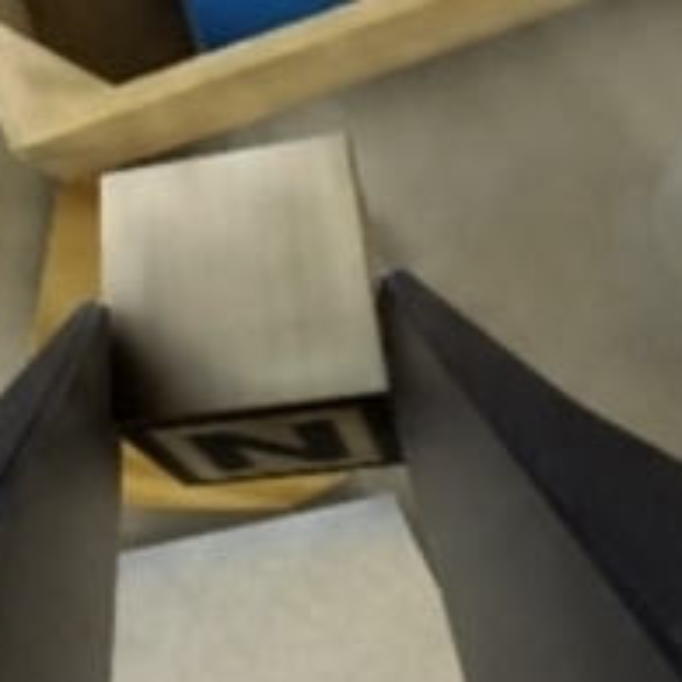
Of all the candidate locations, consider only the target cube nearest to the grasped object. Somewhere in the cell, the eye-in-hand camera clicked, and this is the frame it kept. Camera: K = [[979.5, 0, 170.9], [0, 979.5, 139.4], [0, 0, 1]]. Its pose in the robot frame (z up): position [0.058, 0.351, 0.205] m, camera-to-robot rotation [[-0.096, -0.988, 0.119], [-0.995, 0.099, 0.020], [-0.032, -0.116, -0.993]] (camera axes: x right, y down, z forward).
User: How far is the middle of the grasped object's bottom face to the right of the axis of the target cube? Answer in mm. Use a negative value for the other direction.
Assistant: -2
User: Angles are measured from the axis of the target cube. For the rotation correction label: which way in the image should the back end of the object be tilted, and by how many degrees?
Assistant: Right, 14°
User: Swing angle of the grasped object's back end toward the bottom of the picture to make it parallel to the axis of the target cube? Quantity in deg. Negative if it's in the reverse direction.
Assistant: 24
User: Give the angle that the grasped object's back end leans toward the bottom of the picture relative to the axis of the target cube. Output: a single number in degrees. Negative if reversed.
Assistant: -24
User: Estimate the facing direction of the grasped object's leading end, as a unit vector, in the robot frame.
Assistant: [-0.42, -0.20, -0.88]
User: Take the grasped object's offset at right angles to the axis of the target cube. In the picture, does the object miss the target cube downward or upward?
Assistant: It misses upward in the picture.
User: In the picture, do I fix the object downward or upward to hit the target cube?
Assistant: Fix it downward in the picture.
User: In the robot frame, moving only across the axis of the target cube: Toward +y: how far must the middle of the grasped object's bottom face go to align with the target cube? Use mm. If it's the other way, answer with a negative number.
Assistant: -1
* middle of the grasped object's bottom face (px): (284, 362)
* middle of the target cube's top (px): (280, 388)
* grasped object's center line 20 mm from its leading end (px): (253, 307)
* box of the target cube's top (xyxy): [183, 290, 380, 487]
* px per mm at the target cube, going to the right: 6.1
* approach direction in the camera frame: [0.03, 0.12, 0.99]
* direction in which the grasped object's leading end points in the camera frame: [0.27, 0.50, 0.82]
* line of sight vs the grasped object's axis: 20°
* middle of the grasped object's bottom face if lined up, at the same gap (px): (300, 422)
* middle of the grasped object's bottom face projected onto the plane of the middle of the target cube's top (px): (267, 340)
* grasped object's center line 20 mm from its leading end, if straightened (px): (299, 381)
